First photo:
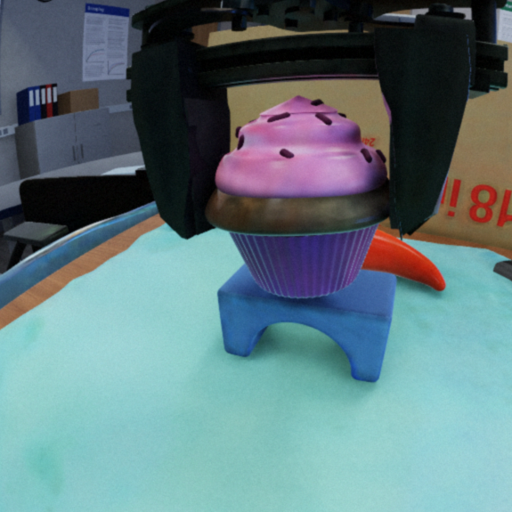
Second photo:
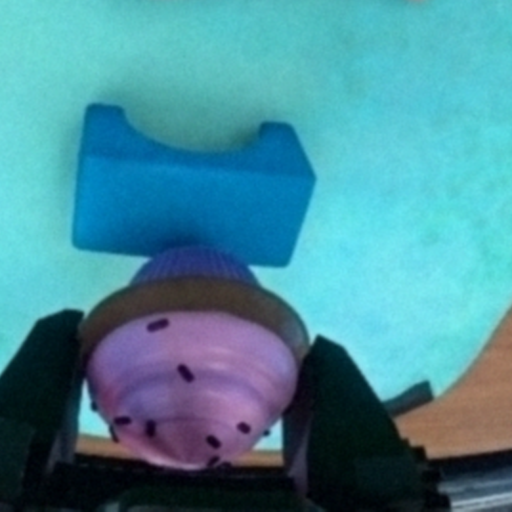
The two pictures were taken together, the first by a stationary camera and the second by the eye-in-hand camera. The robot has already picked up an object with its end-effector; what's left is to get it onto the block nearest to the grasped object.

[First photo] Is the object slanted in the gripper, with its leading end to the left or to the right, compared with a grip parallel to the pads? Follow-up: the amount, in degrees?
right, 0.4°

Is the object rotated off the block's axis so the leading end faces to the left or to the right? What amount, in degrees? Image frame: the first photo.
right, 4.3°

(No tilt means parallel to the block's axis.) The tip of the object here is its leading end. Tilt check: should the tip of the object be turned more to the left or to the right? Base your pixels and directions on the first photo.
left

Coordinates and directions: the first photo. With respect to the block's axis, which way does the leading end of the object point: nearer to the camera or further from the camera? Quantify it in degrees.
nearer, 0.4°

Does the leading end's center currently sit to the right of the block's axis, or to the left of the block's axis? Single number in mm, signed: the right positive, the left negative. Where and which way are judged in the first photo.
-1.8

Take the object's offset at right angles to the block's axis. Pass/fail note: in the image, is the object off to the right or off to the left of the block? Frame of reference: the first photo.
Off to the left

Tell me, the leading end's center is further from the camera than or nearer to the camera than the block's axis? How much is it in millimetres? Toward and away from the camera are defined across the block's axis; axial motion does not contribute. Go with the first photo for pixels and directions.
nearer, 14.6 mm

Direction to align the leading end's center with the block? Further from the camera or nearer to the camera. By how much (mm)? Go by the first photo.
further, 14.6 mm

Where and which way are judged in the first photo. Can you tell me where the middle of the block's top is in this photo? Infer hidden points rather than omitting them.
(311, 279)

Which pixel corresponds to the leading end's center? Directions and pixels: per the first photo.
(306, 273)

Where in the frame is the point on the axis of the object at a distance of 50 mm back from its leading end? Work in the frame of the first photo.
(298, 97)

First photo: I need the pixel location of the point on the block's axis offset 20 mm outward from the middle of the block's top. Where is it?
(313, 224)

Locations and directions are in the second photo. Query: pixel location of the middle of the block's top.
(193, 219)

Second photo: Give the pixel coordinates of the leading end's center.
(194, 289)

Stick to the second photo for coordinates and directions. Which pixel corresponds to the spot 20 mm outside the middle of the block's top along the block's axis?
(199, 273)

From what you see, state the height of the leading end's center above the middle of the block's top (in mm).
9.7 mm

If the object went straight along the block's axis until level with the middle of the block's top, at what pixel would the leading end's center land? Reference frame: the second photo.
(192, 263)

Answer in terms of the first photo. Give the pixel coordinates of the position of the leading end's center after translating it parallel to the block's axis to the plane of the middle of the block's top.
(305, 301)
